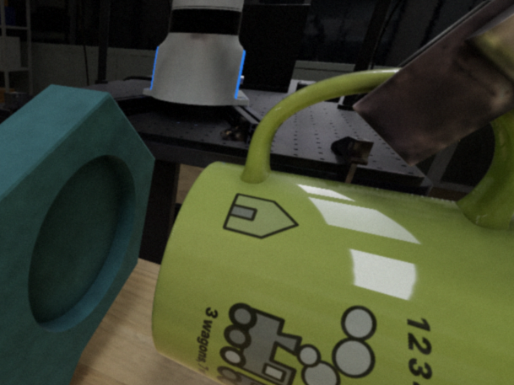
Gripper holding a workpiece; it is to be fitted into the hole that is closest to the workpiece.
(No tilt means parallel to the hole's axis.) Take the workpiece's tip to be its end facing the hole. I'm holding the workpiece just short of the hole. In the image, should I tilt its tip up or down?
Up
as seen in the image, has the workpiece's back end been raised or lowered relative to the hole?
it's been raised.
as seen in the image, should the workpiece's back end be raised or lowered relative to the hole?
it should be lowered.
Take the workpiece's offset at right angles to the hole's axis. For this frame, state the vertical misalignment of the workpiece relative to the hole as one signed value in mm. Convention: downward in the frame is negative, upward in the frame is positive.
+10.9 mm
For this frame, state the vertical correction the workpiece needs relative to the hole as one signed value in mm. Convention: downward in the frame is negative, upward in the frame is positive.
-10.9 mm
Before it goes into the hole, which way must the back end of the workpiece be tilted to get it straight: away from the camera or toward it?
The back end must be tilted 2° away from the camera.
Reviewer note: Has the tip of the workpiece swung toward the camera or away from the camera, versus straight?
The tip has swung 2° away from the camera.
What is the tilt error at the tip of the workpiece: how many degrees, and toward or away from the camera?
2° away from the camera
